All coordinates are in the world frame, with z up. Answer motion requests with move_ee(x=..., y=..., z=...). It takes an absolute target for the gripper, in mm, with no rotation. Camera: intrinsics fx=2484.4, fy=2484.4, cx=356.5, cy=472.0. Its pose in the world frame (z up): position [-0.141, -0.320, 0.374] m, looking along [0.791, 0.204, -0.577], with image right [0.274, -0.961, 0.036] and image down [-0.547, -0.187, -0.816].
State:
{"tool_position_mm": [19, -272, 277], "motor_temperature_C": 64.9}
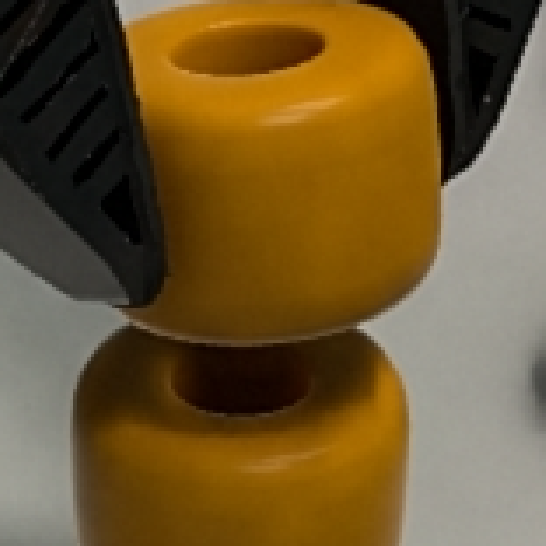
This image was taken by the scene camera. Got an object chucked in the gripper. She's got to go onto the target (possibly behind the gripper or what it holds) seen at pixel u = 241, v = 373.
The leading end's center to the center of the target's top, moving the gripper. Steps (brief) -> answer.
Now at [19, -272, 277]
Move by [0, 2, -10]
x: 19 + 0 = 19
y: -272 + 2 = -270
z: 277 - 10 = 267
=> move_ee(x=19, y=-270, z=267)
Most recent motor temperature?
64.9 C
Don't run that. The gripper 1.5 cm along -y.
move_ee(x=19, y=-287, z=277)
